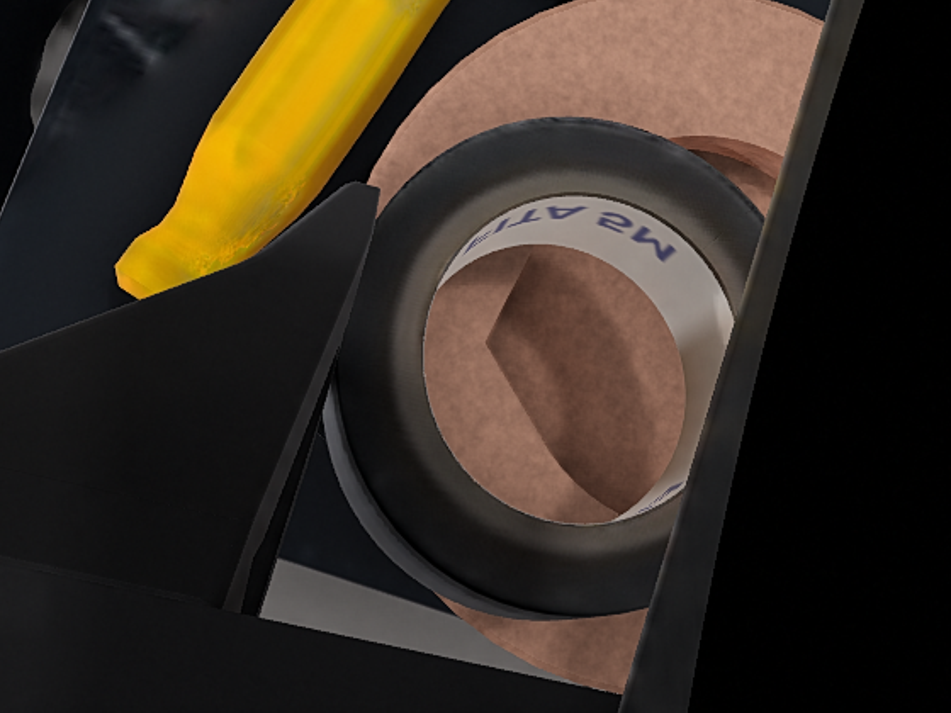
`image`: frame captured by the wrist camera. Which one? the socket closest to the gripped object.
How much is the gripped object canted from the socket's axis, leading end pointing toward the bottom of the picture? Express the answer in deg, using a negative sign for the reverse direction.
9

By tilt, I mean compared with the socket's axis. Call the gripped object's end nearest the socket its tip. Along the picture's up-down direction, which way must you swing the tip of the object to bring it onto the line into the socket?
Upward

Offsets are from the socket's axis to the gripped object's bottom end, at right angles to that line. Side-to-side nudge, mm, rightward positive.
24 mm

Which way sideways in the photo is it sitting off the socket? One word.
left
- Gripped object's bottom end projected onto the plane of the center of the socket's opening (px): (504, 387)

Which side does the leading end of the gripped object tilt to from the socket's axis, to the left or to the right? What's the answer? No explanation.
Left

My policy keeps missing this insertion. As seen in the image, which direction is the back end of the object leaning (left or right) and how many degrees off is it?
Right, 2 degrees
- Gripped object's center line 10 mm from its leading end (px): (549, 374)

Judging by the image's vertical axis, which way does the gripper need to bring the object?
Up

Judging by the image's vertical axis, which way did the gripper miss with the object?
Down
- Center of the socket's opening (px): (694, 333)
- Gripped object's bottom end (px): (531, 389)
